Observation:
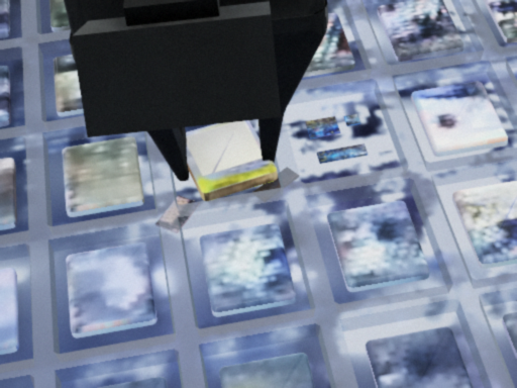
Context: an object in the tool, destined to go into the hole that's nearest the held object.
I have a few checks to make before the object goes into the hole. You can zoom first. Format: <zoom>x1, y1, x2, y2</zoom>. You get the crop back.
<zoom>110, 20, 360, 270</zoom>
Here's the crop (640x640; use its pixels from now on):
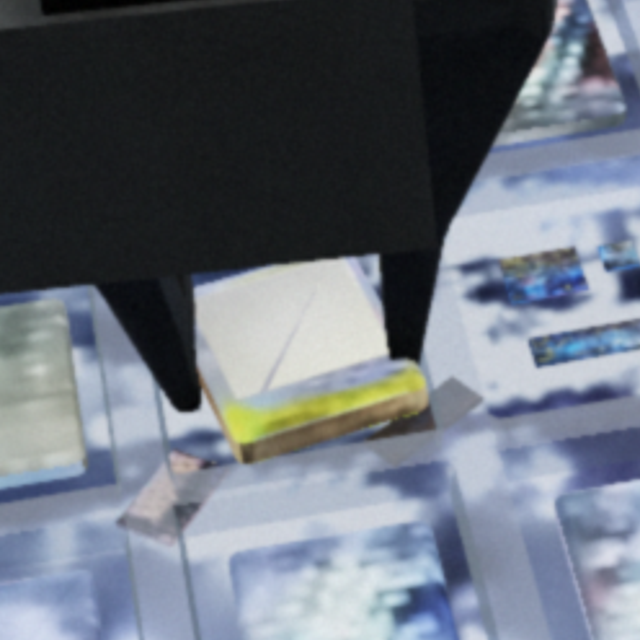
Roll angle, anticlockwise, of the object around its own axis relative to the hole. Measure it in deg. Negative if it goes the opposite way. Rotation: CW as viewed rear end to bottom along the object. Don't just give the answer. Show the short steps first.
Across its bottom, its midline runs from (203, 395) to (390, 338)
Matched to the hole, that would run from (199, 383) to (394, 349)
So it's rolled about 11° anticlockwise
So: 11
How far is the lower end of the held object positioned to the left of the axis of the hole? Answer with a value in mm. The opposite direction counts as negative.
-1.6
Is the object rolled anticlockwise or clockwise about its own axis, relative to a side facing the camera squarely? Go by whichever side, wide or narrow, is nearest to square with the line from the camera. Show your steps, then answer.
Across its bottom, its midline runs from (203, 395) to (390, 338)
Square to the camera, that would run from (199, 380) to (395, 352)
So it's rolled about 13° anticlockwise
So: Anticlockwise
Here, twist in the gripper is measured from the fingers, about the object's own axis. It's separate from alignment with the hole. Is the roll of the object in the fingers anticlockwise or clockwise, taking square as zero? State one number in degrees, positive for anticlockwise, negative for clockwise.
17
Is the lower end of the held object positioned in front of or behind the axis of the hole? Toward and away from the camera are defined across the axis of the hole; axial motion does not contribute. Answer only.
In front
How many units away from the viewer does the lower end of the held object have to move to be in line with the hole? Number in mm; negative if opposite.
8.8
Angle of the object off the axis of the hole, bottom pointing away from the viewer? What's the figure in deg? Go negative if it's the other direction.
-3
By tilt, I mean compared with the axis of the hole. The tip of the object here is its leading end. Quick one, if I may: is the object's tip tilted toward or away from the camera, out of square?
Toward
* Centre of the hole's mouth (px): (280, 330)
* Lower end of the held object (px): (297, 366)
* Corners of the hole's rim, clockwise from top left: (128, 239), (385, 197), (445, 428), (167, 475)
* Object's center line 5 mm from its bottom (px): (293, 337)
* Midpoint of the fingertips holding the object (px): (295, 366)
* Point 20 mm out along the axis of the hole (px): (266, 219)
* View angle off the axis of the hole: 46°
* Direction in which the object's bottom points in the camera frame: [0.09, 0.73, 0.68]
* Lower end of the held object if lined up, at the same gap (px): (279, 322)
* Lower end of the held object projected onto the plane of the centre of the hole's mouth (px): (298, 374)
